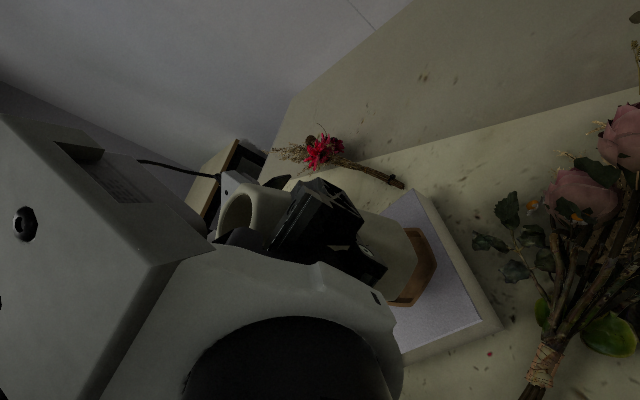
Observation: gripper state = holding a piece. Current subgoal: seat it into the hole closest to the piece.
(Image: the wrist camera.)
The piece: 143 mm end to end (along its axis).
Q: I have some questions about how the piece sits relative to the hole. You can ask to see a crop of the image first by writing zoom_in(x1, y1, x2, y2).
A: zoom_in(160, 50, 510, 400)
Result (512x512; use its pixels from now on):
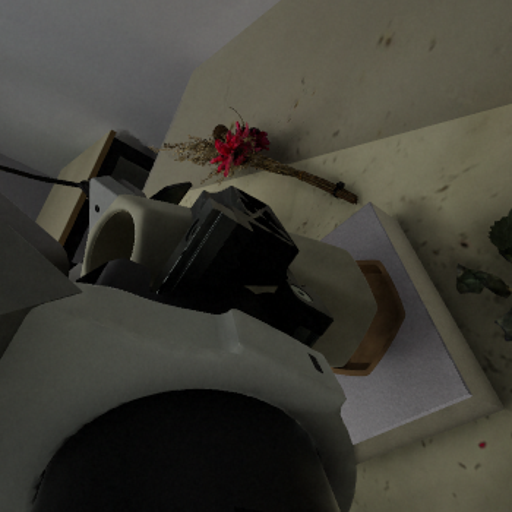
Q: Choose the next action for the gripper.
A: Tilt the piece's back end 5.1° toward the top of the picture and 13.3° away from the viewer, pivoting on its leading end. Shift the piece 2.3 mm toward the top of the picture and 8.8 mm away from the viewer. Then slide it straight in.
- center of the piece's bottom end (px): (318, 305)
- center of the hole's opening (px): (346, 314)
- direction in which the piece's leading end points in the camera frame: [0.67, 0.29, 0.68]
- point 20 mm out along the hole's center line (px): (327, 305)
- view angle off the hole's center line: 40.8°
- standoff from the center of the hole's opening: 35.9 mm
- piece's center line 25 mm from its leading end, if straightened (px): (289, 292)
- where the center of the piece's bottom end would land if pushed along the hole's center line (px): (355, 322)
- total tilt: 14.2°
